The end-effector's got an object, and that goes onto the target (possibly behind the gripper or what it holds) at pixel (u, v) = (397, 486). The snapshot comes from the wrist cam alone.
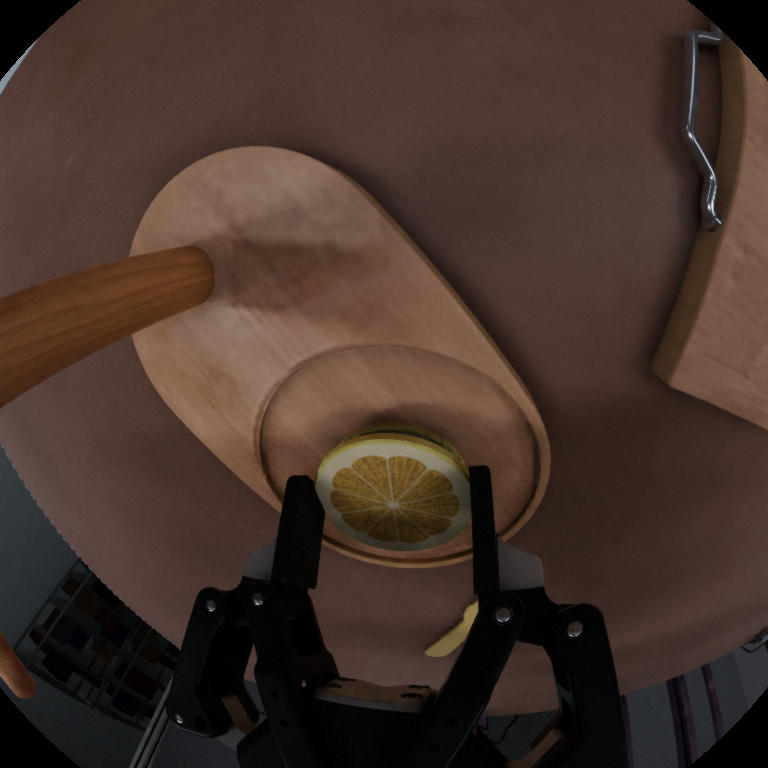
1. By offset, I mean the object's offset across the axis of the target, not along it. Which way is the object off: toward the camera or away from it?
Toward the camera, 9 mm.
